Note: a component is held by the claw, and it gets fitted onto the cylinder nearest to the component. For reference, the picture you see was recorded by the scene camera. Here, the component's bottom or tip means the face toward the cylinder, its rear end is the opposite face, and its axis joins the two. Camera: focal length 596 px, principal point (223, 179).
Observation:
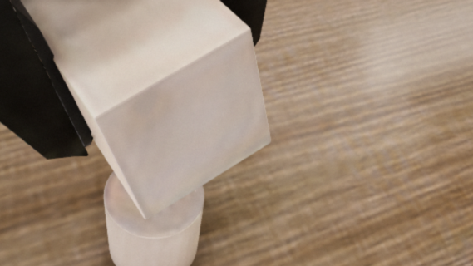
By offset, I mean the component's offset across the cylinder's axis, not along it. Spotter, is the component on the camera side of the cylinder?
Yes
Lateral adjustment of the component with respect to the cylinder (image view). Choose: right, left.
Right
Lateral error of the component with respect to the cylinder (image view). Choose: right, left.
Left
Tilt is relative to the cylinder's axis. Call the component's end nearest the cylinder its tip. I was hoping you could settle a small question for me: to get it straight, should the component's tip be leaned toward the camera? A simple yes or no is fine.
No
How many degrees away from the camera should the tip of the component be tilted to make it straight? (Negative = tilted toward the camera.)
4°
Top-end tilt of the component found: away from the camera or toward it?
The top end is tilted 4° away from the camera.
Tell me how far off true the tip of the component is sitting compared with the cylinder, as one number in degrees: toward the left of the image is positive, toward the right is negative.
-16°
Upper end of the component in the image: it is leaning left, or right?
left
